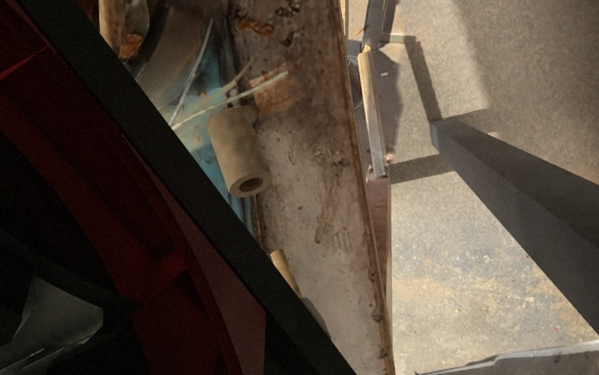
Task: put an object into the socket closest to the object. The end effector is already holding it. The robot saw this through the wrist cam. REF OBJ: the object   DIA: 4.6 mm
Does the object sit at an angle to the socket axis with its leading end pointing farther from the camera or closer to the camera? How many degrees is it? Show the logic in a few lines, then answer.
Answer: Leading end at (276, 252)
10 mm back along its center line: (287, 279)
If it were straight, that would be at (287, 279)
The difference has a component of 0.0 px farther from the camera
At about 0.73 px/mm, that's 0.0 / 0.73 = 0.0 mm
Its tail end leans asin(0.0 / 10) = 0° that way
Answer: 0°

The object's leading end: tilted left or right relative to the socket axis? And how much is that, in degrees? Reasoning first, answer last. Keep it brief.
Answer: Leading end at (276, 252)
10 mm back along its center line: (287, 279)
If it were straight, that would be at (287, 279)
The difference has a component of 0.9 px right
At about 3.05 px/mm, that's 0.9 / 3.05 = 0.3 mm
Its tail end leans asin(0.3 / 10) = 2° that way, so its leading end points left
Answer: 2° left
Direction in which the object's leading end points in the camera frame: [-0.37, -0.82, 0.43]
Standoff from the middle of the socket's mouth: 27.5 mm
